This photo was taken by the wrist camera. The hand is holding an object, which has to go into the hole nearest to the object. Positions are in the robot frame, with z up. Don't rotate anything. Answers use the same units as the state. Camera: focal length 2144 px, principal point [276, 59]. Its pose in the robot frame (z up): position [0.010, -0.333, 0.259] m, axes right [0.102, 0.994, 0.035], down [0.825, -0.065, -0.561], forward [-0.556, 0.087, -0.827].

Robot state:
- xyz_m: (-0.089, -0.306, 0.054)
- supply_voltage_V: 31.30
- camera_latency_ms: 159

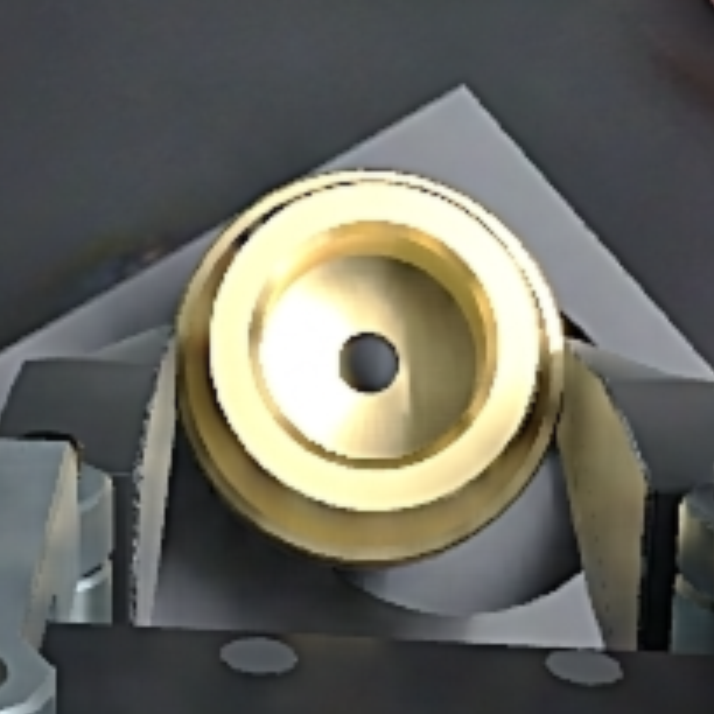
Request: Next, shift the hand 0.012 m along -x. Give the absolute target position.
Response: (-0.101, -0.306, 0.054)

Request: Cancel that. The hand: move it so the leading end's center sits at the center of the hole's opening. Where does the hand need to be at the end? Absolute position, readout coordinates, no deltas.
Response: (-0.086, -0.296, 0.045)
